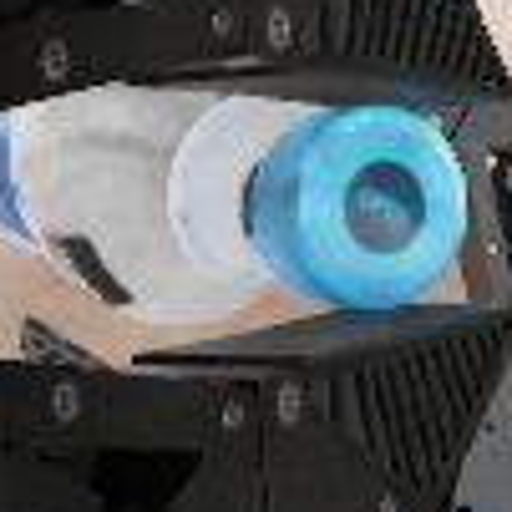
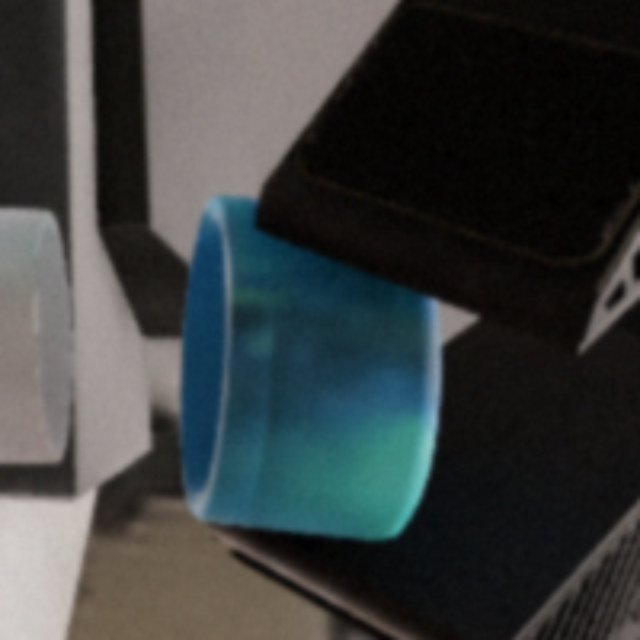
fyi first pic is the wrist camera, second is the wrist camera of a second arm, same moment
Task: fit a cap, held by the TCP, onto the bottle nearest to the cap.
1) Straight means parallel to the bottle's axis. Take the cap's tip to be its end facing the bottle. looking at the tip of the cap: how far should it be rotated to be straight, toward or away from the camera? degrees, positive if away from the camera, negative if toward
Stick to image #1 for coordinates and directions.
-10°
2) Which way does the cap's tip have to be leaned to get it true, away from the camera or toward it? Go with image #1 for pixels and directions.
Toward
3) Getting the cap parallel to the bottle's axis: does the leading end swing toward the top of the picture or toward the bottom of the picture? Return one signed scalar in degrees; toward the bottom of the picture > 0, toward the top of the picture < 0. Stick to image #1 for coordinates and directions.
-8
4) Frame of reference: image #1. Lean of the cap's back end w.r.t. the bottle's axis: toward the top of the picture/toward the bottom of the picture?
up
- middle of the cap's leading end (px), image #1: (339, 207)
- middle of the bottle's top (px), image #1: (296, 204)
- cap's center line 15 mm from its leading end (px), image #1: (379, 207)
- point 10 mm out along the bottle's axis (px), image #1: (325, 215)
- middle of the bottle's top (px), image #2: (53, 334)
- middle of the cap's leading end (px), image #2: (202, 354)
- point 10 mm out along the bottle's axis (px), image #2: (160, 335)
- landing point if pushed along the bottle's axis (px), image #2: (55, 352)
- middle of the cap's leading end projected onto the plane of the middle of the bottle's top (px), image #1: (298, 192)
